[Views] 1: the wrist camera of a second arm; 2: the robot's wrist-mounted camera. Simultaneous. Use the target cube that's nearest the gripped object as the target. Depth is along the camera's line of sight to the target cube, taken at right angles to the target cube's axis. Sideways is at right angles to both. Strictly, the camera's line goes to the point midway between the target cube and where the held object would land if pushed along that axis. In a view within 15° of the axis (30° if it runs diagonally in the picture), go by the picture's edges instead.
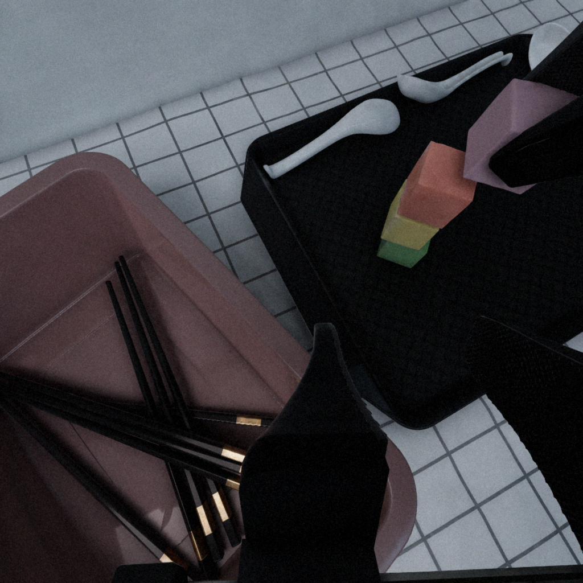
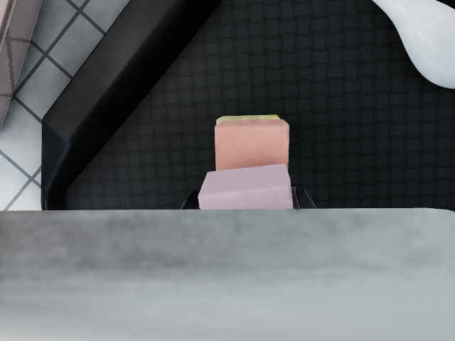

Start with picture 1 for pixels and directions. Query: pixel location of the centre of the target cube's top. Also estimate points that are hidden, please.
(451, 169)

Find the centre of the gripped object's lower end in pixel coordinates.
(493, 161)

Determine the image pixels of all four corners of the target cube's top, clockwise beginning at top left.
(430, 139), (483, 156), (473, 200), (417, 182)

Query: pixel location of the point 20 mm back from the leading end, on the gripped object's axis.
(523, 134)

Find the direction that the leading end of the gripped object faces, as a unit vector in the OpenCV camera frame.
[-0.09, 0.27, 0.96]

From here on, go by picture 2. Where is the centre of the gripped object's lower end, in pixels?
(250, 204)

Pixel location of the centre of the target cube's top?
(252, 161)

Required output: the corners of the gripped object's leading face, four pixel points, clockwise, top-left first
(206, 171), (285, 162), (292, 236), (217, 243)

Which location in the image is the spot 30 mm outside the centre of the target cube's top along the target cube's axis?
(250, 174)

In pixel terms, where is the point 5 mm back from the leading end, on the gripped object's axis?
(250, 208)

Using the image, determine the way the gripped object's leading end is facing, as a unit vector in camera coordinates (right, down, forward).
[0.06, -0.25, 0.97]

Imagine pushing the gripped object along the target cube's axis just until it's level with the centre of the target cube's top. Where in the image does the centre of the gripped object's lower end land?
(250, 196)

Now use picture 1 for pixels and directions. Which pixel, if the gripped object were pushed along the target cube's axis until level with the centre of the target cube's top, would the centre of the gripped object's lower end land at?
(477, 178)

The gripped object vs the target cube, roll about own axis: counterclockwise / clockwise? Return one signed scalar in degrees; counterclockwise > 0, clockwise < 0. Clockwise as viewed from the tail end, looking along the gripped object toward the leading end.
5

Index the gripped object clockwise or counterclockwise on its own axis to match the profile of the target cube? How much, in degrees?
5° clockwise

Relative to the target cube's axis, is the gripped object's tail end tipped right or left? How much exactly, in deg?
3° right

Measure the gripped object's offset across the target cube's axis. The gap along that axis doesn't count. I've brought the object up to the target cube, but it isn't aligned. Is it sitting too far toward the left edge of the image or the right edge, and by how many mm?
The right edge, 16 mm

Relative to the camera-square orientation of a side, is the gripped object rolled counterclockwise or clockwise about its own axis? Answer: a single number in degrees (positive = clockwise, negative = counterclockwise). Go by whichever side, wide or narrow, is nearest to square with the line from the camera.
-32
